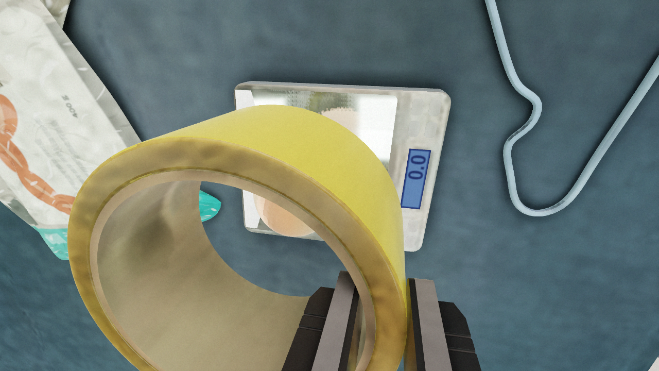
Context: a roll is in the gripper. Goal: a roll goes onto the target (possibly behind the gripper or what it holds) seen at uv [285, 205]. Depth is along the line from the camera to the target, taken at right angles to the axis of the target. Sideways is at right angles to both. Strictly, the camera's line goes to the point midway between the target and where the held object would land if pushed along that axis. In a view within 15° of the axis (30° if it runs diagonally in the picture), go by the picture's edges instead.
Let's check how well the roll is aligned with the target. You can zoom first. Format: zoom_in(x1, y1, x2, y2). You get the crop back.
zoom_in(120, 11, 480, 371)
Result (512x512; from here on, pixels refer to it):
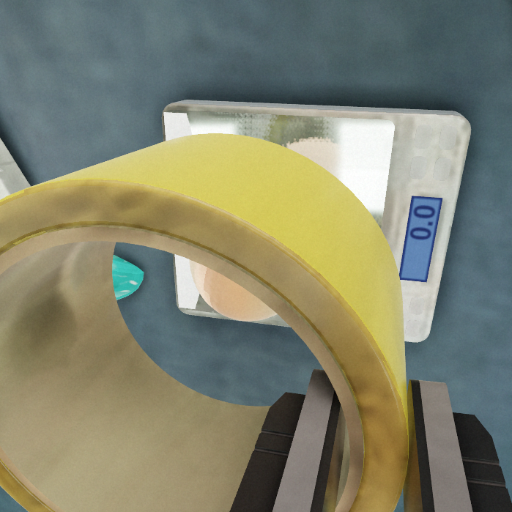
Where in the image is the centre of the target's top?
(236, 277)
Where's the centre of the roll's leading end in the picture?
(233, 301)
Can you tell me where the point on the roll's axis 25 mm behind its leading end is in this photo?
(201, 349)
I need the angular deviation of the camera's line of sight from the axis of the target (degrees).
33
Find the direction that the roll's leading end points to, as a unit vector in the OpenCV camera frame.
[0.19, -0.38, 0.90]
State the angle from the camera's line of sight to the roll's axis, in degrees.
35
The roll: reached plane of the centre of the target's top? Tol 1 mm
no
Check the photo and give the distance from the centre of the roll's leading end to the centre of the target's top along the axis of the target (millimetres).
17
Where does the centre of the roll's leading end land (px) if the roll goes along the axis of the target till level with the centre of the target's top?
(248, 277)
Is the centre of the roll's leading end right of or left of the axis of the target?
right
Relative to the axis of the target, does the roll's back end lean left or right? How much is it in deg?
1 degree left
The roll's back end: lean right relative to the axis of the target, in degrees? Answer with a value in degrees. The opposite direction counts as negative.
-1
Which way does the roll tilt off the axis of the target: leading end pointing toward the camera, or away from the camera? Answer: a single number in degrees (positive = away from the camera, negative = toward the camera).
+1
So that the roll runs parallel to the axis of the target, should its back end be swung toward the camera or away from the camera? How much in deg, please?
1 degree away
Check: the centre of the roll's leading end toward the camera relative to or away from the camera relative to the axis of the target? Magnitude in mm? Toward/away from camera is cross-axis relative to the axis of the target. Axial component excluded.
3 mm toward
